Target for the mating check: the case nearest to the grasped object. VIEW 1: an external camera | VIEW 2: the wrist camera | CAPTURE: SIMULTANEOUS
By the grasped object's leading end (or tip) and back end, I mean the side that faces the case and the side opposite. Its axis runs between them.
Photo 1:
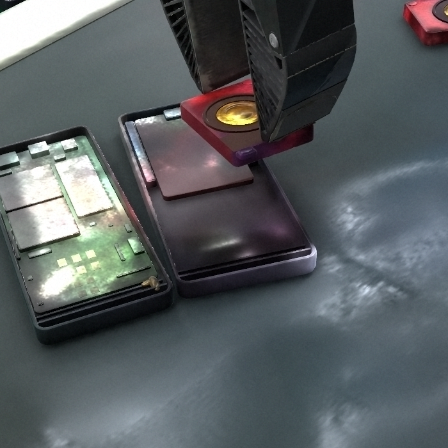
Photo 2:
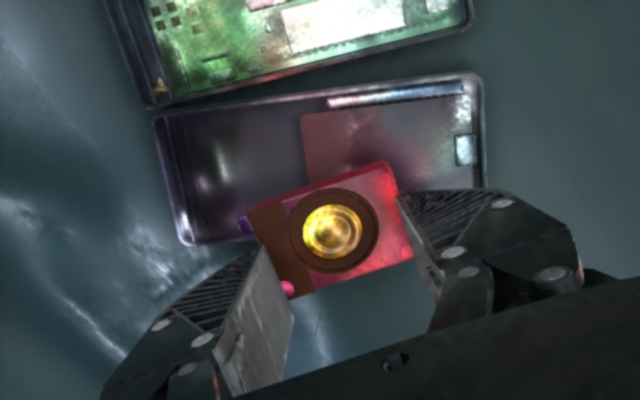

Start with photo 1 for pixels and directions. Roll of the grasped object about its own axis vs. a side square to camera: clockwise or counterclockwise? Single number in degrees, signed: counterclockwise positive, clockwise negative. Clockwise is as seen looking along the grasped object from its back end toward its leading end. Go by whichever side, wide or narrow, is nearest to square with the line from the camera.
27

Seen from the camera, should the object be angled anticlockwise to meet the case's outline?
No

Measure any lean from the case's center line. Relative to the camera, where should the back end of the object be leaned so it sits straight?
Toward the camera

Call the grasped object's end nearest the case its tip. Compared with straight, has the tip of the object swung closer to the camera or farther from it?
closer

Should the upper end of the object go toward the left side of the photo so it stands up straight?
No

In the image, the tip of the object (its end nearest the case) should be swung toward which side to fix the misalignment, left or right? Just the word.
left

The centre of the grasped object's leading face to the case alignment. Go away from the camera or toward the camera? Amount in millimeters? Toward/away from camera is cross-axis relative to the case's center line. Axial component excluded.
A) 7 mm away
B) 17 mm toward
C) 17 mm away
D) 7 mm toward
D

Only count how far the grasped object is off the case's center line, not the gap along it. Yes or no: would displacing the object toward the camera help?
Yes

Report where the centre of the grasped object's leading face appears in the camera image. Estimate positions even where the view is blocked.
(244,128)

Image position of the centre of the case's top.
(206,176)

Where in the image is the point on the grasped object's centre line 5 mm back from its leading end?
(244,117)

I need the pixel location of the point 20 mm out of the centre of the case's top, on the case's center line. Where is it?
(204,133)

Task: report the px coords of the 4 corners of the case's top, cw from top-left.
(114,114), (228,91), (321,255), (177,287)

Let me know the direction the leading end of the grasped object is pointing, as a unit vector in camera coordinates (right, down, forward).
[0.15, 0.75, 0.64]

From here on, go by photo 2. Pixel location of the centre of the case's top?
(319,166)

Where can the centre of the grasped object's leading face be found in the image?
(332,227)

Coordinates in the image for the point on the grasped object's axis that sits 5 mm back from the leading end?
(333,233)

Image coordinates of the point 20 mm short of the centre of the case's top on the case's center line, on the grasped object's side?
(315,184)

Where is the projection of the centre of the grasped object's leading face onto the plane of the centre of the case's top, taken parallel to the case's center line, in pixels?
(334,210)

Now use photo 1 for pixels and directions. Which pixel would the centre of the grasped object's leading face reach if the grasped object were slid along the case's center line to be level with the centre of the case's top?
(245,163)
